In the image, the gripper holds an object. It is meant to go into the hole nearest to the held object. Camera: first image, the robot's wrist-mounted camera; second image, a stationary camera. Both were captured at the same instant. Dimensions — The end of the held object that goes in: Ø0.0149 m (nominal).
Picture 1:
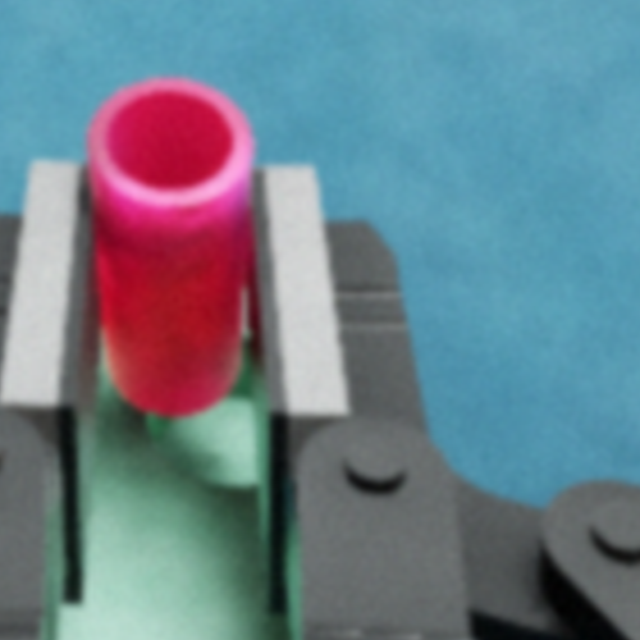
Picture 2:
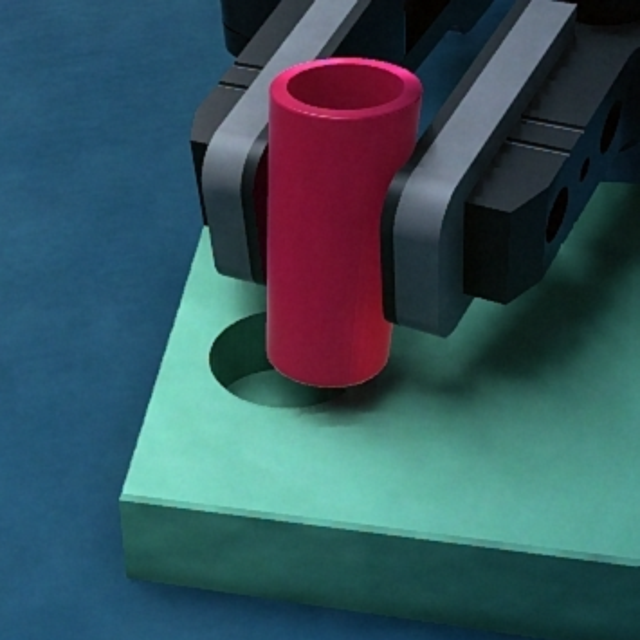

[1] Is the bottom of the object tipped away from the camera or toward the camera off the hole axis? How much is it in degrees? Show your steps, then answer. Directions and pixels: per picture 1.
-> Bottom at (172, 360)
30 mm back along its center line: (170, 177)
If it were straight, that would be at (161, 152)
The difference has a component of 23.7 px toward the camera
At about 7.27 px/mm, that's 23.7 / 7.27 = 3.3 mm
Its upper end leans asin(3.3 / 30) = 6° that way, so its bottom points away from the camera
Final answer: Away, 6°
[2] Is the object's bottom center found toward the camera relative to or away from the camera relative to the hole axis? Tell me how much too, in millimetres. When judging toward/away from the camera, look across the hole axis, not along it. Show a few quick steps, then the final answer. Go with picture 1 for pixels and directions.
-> Picture 1: bottom at (172, 360), hole at (236, 407)
Picture 2: bottom at (326, 357), hole at (285, 357)
Let g be the gap along the axis, d the offset away from picture 1's camera, and s the offset to the right in picture 1
s ≈ -6.5 mm
In picture 1 it looks 4.6 mm out along the axis: 0.63 g + 0.77 d + 0.02 s = 4.6
In picture 2 it looks 0.1 mm out along the axis: 0.76 g - 0.59 d + 0.28 s = 0.1
Solving: g = 4.5 mm, d = 2.5 mm
Final answer: Away, 2.5 mm
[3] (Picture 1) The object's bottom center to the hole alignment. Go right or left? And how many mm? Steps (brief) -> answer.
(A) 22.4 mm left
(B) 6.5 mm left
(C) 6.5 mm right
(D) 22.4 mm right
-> Bottom at (172, 360), hole at (236, 407)
Gap along the axis ≈ 4.4 mm
Pushed straight in, it lands at (174, 388)
Its miss has a component of 60.8 px left
Scale that way ≈ 9.29 px/mm
Offset = 60.8 / 9.29 = 6.5 mm
Final answer: C
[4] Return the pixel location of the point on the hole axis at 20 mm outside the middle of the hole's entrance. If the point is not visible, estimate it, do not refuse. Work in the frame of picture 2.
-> (288, 229)
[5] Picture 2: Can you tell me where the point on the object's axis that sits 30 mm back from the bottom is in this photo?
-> (341, 133)
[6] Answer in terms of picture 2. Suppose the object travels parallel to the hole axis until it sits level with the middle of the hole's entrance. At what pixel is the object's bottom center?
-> (325, 383)
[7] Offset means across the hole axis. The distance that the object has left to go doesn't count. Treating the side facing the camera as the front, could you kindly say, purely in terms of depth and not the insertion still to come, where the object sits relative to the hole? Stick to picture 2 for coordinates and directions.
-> In front of it
